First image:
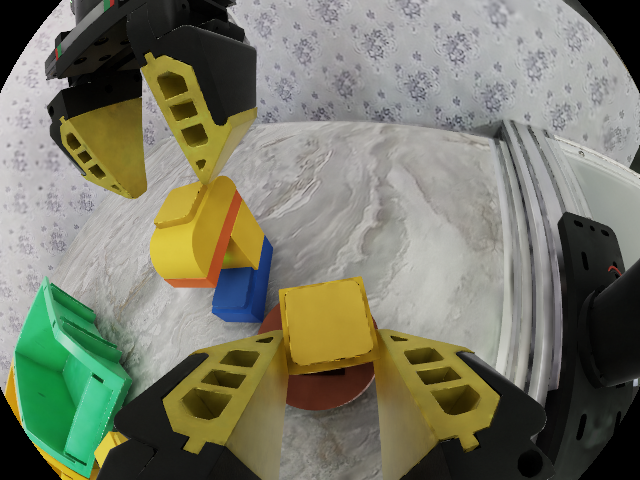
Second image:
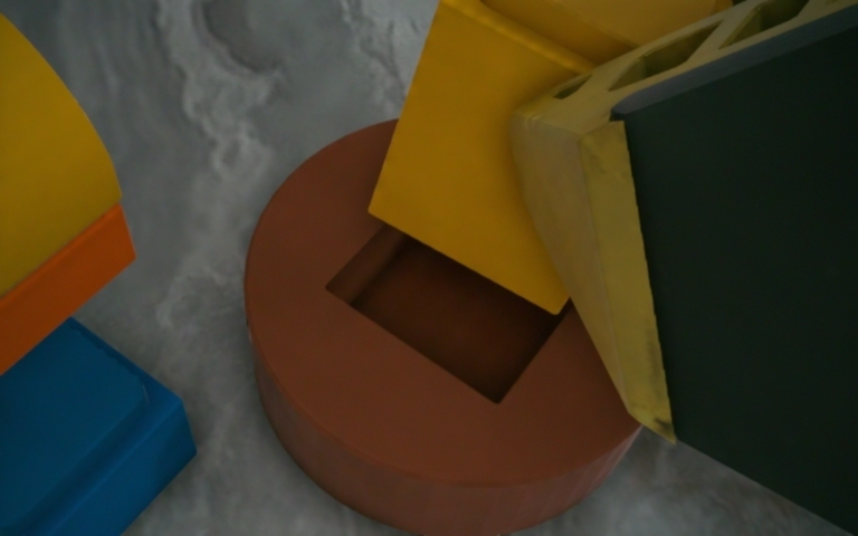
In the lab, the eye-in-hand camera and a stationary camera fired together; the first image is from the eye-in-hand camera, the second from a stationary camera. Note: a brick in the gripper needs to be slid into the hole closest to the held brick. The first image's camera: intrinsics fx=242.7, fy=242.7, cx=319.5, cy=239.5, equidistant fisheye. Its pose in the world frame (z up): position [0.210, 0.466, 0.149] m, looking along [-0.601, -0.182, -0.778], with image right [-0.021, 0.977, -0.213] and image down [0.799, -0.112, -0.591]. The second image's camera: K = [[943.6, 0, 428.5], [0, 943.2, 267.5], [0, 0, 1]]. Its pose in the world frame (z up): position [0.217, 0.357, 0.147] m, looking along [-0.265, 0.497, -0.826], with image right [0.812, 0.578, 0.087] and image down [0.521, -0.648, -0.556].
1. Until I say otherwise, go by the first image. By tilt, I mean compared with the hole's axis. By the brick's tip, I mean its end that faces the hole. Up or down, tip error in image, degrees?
Up 6°
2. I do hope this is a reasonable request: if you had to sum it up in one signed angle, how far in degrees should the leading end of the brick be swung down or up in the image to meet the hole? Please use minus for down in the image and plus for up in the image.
-6°
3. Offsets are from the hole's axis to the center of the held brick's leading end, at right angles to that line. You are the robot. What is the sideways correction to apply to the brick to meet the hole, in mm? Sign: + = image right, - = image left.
-9.3 mm
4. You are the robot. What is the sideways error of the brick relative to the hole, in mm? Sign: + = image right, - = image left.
+9.3 mm
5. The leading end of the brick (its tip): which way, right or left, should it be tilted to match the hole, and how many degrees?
Right, 10°
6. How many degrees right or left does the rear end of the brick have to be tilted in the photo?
10° left.
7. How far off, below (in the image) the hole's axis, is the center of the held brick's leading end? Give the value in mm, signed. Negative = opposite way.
-1.4
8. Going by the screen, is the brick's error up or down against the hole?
The error is up on the screen.
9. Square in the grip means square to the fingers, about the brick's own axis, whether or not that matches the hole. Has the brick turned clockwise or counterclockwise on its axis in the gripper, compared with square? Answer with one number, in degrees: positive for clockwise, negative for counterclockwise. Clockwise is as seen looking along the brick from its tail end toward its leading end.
-10
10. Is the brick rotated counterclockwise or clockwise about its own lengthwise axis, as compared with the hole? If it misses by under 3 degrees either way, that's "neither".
counterclockwise
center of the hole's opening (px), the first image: [314, 345]
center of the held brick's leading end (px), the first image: [328, 338]
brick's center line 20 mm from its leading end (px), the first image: [327, 332]
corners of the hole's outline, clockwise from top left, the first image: [287, 318], [344, 316], [344, 375], [283, 374]
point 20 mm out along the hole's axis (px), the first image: [303, 337]
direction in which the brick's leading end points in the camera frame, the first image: [0.04, 0.52, 0.85]
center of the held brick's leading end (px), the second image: [499, 200]
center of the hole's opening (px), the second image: [468, 274]
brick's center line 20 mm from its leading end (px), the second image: [545, 106]
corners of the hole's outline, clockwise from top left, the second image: [443, 163], [606, 261], [497, 405], [323, 287]
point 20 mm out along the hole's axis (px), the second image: [485, 196]
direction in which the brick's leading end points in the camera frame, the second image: [-0.27, 0.61, 0.75]
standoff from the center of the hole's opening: 8.7 mm
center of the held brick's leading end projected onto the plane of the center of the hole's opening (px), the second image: [491, 232]
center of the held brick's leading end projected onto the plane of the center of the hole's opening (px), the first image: [331, 342]
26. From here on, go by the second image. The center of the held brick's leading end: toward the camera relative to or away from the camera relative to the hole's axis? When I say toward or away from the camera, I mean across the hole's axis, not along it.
away
